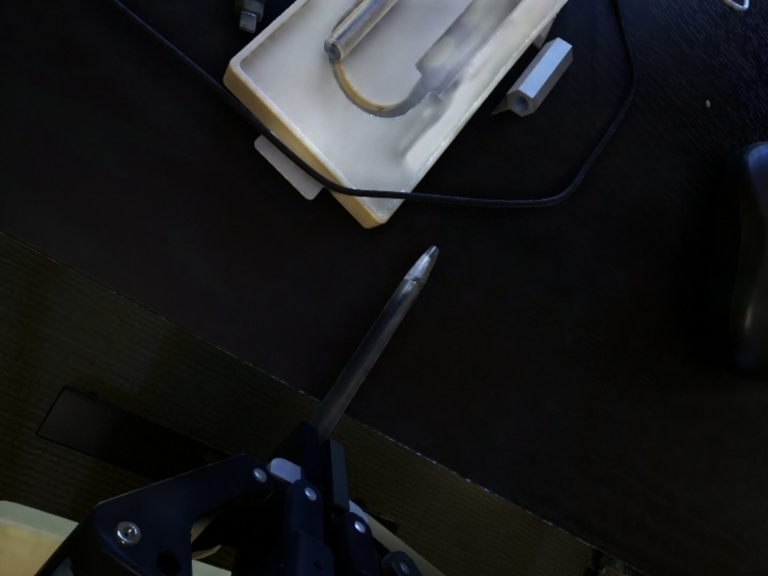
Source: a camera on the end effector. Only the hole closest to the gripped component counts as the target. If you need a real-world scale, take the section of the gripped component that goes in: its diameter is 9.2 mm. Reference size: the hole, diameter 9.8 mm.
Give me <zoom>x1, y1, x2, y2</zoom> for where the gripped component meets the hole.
<zoom>360, 50, 700, 390</zoom>
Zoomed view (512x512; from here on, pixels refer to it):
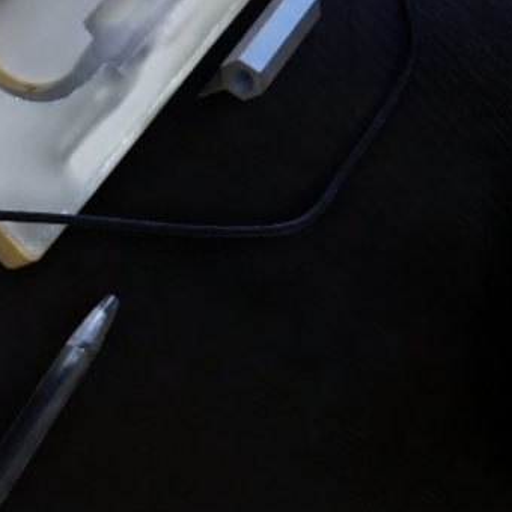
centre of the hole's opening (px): (241, 80)
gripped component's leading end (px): (113, 299)
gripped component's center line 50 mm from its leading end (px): (27, 432)
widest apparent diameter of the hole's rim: 29 px
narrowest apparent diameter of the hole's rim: 21 px
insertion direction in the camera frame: [0.57, -0.75, 0.33]
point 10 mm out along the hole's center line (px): (226, 99)
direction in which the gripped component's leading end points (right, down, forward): [0.52, -0.78, 0.35]
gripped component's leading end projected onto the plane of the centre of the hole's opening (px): (262, 97)
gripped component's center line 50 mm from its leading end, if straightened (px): (18, 427)
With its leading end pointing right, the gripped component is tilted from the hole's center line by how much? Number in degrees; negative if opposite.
-3
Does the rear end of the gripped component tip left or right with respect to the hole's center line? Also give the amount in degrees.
right, 3 degrees
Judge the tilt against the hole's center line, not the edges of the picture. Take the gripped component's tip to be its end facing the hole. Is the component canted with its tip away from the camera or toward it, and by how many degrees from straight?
Tip away from the camera, 2°
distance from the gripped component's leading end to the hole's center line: 9 mm
